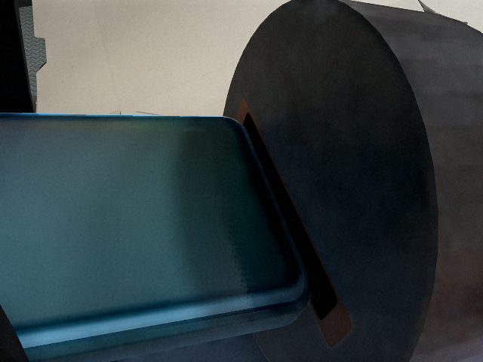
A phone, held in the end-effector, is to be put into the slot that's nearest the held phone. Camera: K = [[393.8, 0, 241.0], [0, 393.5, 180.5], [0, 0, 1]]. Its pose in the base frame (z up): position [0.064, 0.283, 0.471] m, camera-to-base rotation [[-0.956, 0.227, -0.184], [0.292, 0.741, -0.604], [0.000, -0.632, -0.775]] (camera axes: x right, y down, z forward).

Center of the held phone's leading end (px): [270, 203]
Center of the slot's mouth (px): [278, 200]
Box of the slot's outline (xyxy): [239, 109, 339, 322]
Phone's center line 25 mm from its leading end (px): [203, 208]
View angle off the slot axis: 62 degrees
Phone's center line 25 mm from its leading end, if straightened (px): [203, 208]
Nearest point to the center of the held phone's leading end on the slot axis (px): [271, 200]
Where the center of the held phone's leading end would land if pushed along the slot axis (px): [276, 202]
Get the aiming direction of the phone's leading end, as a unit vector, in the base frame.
[-0.97, 0.02, -0.26]
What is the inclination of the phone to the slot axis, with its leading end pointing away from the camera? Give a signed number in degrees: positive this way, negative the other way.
-1
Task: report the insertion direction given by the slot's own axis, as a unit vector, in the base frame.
[-0.96, 0.00, -0.27]
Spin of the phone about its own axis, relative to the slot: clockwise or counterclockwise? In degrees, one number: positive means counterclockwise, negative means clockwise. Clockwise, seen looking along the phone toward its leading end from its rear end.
0
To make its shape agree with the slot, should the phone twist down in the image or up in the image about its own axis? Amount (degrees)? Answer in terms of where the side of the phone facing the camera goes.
0 degrees
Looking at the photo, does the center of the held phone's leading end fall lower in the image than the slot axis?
Yes
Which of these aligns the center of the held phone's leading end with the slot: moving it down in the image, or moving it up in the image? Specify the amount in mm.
0.9 mm up
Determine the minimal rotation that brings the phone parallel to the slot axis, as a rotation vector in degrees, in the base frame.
[0, -1, 1]
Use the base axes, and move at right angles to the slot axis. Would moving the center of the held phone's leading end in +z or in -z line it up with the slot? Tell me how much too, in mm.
1.7 mm +z
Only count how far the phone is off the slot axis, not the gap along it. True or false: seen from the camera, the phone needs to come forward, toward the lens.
True
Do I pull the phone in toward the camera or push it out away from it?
Pull it in toward the camera, 1.5 mm.
